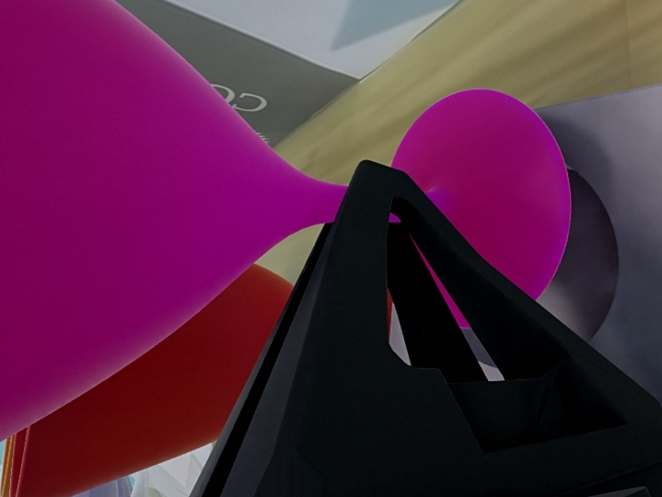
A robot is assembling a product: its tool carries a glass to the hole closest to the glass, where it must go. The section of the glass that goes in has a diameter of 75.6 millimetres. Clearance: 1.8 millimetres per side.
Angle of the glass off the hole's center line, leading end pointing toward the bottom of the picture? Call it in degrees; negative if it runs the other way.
-5
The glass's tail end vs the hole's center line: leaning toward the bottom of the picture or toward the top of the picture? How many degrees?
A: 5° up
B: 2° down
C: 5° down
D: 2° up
C
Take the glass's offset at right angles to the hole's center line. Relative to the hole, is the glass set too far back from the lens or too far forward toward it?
Too far back from the lens, 3.0 mm.
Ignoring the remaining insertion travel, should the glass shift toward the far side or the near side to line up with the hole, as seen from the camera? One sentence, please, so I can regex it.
It should shift toward the near side.
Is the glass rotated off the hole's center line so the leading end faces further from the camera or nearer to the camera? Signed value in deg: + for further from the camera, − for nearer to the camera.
-5
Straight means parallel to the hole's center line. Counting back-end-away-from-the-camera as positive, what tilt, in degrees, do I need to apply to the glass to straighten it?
-5 degrees
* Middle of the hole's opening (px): [498, 255]
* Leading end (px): [458, 208]
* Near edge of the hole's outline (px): [618, 274]
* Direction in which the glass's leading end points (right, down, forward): [0.75, 0.02, 0.67]
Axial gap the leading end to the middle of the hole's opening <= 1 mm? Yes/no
No
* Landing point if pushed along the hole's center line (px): [494, 215]
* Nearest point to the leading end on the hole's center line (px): [461, 254]
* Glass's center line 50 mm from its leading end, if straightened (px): [328, 184]
